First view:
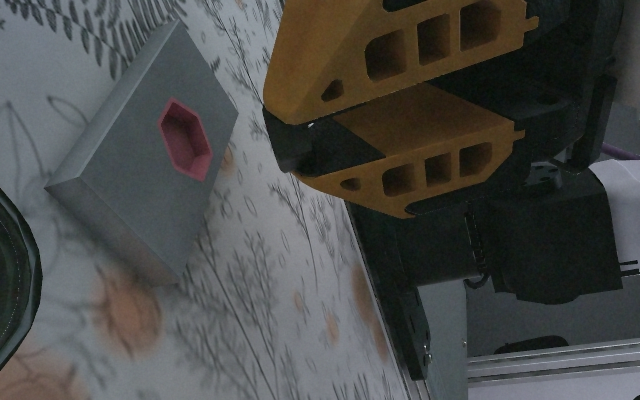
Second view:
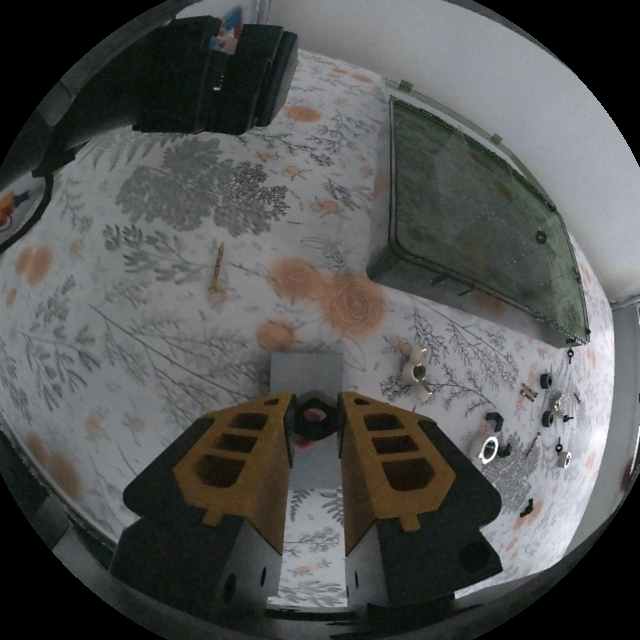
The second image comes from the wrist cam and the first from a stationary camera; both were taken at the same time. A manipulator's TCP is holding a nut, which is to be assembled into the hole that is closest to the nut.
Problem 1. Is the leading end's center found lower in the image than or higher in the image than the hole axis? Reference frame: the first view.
Lower
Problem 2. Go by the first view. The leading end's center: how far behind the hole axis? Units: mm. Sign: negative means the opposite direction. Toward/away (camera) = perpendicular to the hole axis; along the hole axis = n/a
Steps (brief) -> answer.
The first view: leading end at (271, 139), hole at (187, 140)
The second view: leading end at (315, 409), hole at (302, 428)
Let g be the gap along the axis, d the offset away from the first view's camera, and s the offset downward in the first view
s ≈ 7.2 mm
In the first view it looks 20.9 mm out along the axis: 0.85 g + 0.53 d - 0.01 s = 20.9
In the second view it looks 8.6 mm across the axis (right is positive): -0.88 d - 0.47 s = 8.6
Solving: g = 33.2 mm, d = -13.6 mm
Final answer: -13.6
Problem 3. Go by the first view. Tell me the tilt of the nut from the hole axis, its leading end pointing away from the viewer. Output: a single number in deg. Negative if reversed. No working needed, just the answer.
-21
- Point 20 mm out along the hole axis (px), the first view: (241, 122)
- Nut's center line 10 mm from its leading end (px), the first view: (306, 129)
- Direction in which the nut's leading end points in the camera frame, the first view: [-0.96, 0.28, -0.02]
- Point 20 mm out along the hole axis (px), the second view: (308, 437)
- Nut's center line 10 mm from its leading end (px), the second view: (314, 420)
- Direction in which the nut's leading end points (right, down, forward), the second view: [0.01, -0.08, 1.00]
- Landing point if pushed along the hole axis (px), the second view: (303, 401)
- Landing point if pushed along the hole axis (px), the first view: (171, 170)
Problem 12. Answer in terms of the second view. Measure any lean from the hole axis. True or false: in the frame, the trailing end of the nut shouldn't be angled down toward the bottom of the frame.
True
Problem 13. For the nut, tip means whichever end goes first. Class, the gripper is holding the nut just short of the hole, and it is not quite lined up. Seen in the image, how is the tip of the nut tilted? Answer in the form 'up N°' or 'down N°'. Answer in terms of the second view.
up 17°
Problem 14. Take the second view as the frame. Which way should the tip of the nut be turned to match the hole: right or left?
Left
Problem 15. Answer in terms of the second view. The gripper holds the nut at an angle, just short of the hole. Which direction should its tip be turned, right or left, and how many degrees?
Left, 12 degrees
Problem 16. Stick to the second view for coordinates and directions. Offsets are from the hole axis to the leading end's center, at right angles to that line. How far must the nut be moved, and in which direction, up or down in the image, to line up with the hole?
15.4 mm down
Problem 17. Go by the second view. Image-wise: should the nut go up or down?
Down
